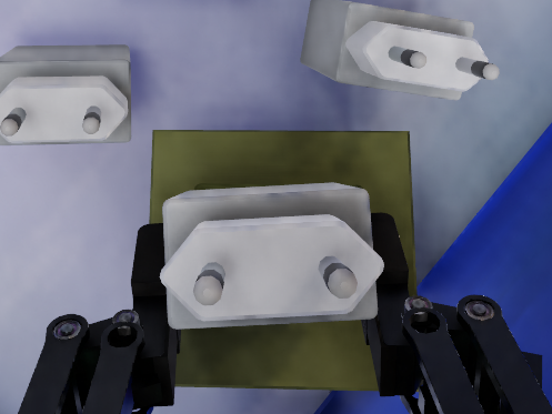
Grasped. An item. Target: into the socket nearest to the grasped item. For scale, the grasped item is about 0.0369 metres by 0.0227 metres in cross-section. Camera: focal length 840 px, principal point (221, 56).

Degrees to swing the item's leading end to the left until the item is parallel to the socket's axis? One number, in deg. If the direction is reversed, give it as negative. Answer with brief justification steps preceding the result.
Leading end at (264, 235)
50 mm back along its center line: (269, 259)
If it were straight, that would be at (263, 215)
The difference has a component of 5.4 px to the right
At about 5.71 px/mm, that's 5.4 / 5.71 = 0.9 mm
Its rear end leans asin(0.9 / 50) = 1° that way, so its leading end points to the left
Final answer: -1

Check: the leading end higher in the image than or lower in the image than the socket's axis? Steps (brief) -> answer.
Leading end at (264, 235), socket at (278, 241)
Gap along the axis ≈ 6.5 mm
Pushed straight in, it lands at (264, 237)
Its miss has a component of 4.0 px toward the top of the picture
Scale that way ≈ 4.24 px/mm
Offset = 4.0 / 4.24 = 0.9 mm
Final answer: Higher

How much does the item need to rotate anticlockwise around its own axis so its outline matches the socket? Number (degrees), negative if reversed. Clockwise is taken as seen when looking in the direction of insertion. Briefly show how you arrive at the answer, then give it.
Across its leading end, its midline runs from (185, 239) to (343, 231)
Matched to the socket, that would run from (185, 234) to (343, 236)
So it's rolled about 4° anticlockwise
Final answer: -4

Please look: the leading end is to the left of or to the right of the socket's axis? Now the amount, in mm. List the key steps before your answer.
Leading end at (264, 235), socket at (278, 241)
Gap along the axis ≈ 6.5 mm
Pushed straight in, it lands at (264, 237)
Its miss has a component of 14.6 px to the left
Scale that way ≈ 4.16 px/mm
Offset = 14.6 / 4.16 = 3.5 mm
Final answer: Left, 3.5 mm

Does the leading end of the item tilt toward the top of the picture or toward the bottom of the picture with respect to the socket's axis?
Up

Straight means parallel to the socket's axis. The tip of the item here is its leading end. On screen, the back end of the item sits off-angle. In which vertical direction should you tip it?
Up

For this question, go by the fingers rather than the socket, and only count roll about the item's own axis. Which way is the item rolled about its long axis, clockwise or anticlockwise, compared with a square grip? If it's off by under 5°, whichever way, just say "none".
none

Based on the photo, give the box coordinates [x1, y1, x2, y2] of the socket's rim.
[191, 183, 367, 302]

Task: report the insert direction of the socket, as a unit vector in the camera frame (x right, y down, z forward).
[0.05, 0.27, 0.96]

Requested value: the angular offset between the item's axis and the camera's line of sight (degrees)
5°

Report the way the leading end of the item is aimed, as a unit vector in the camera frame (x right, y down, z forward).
[0.03, 0.13, 0.99]
